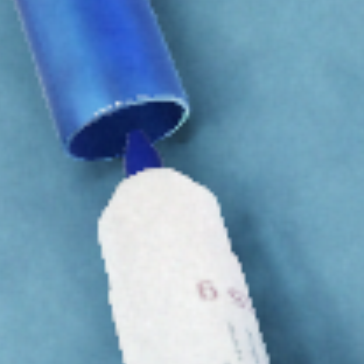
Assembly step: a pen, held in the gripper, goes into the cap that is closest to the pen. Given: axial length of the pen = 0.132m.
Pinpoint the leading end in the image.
[135, 135]
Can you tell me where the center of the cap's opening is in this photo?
[126, 131]
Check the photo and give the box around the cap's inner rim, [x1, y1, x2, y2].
[68, 100, 184, 159]
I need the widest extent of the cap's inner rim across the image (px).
123 px
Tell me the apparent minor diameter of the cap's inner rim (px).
44 px
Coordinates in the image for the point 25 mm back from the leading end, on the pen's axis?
[185, 321]
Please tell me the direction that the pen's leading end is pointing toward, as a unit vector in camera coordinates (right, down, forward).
[-0.21, -0.85, 0.49]
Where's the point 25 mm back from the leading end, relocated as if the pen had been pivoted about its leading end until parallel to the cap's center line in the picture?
[209, 342]
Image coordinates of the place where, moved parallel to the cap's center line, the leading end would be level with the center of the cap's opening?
[133, 128]
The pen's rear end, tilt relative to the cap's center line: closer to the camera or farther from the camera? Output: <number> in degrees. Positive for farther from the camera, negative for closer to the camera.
-18
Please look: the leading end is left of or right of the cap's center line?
Right
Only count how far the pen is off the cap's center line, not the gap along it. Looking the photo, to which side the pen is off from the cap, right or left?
Right
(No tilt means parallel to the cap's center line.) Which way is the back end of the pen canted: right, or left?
It's canted left.
